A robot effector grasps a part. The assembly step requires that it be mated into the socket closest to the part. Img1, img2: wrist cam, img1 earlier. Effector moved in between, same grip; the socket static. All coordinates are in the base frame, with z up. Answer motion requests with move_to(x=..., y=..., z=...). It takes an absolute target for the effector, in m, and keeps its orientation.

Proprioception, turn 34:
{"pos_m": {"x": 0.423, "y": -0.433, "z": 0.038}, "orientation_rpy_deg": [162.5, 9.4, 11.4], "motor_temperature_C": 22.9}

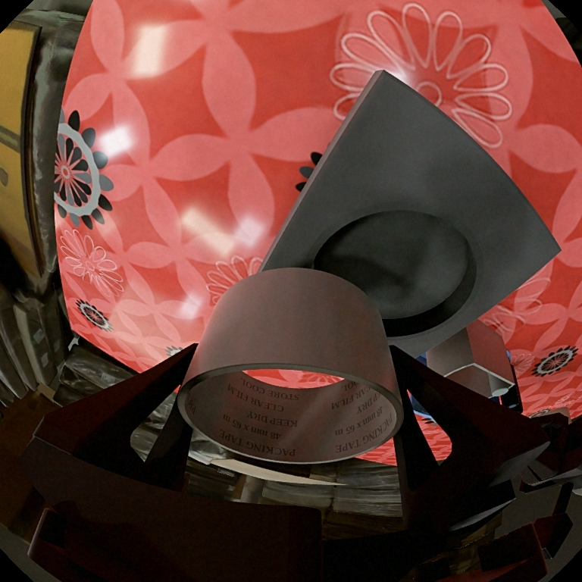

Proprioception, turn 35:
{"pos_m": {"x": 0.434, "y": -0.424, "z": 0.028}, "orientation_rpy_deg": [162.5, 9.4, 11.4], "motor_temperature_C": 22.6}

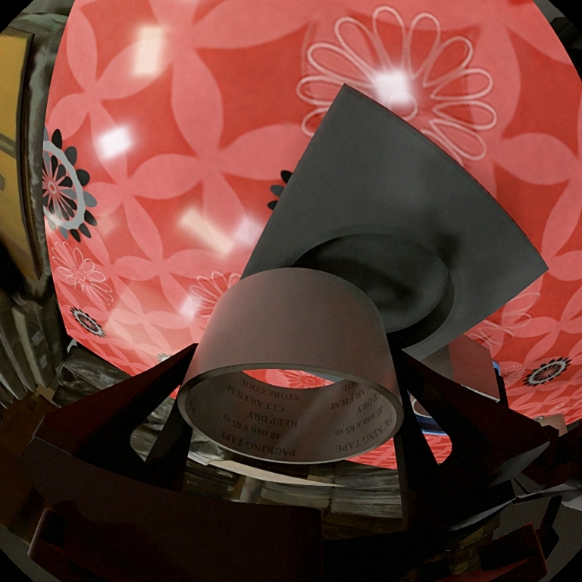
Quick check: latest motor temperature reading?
22.6 C
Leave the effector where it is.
move_to(x=0.434, y=-0.424, z=0.028)
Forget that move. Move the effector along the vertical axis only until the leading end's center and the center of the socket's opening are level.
move_to(x=0.434, y=-0.424, z=0.008)
